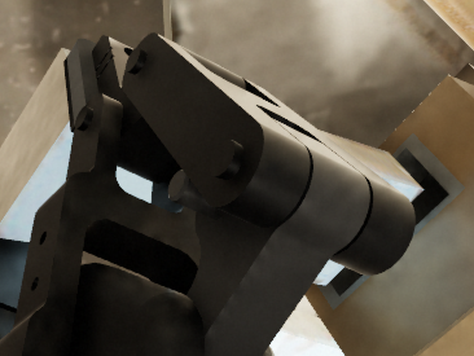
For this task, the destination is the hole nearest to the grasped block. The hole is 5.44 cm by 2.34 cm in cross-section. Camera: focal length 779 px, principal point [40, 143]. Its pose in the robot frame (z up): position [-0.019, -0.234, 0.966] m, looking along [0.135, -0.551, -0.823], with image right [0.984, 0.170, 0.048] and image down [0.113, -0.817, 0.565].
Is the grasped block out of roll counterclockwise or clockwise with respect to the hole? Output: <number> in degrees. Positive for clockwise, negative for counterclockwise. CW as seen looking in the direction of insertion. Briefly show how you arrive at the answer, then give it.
Across its leading end, its midline runs from [311, 265] to [405, 170]
Matched to the hole, that would run from [310, 264] to [406, 171]
So it's rolled about 1° counterclockwise
Final answer: -1

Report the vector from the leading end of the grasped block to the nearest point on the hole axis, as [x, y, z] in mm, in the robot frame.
[1.7, 2.0, 3.3]

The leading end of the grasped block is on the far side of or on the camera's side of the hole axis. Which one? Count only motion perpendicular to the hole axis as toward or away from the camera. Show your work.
Leading end at [356, 220], hole at [372, 223]
Gap along the axis ≈ 3.2 mm
Pushed straight in, it lands at [362, 221]
Its miss has a component of 10.4 px away from the camera
Scale that way ≈ 2.47 px/mm
Offset = 10.4 / 2.47 = 4.2 mm
Final answer: Far side

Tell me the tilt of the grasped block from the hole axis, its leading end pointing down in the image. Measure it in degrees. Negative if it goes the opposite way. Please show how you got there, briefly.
Leading end at [356, 220]
50 mm back along its center line: [266, 199]
If it were straight, that would be at [264, 200]
The difference has a component of 0.9 px up in the image
At about 3.04 px/mm, that's 0.9 / 3.04 = 0.3 mm
Its rear end leans asin(0.3 / 50) = 0° that way
Final answer: 0

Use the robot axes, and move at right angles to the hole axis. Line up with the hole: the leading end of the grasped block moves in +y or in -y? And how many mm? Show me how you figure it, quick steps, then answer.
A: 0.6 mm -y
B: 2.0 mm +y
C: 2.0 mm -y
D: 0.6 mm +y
Move down in the image ≈ 0.0 mm, along [-0.10, -0.83, 0.55]
Move away from the camera ≈ -4.2 mm, along [-0.41, -0.47, -0.78]
y: 0.0 × -0.83 + -4.2 × -0.47 = 2.0 mm
Final answer: B

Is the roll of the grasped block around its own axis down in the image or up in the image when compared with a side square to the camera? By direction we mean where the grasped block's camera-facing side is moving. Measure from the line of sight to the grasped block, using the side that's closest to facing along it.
Down

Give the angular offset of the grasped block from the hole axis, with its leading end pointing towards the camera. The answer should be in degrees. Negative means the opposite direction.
-1

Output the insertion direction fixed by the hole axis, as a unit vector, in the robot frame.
[0.91, -0.30, -0.29]

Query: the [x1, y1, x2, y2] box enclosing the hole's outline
[306, 147, 449, 296]

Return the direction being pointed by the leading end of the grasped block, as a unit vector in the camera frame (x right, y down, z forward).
[0.82, 0.19, 0.55]
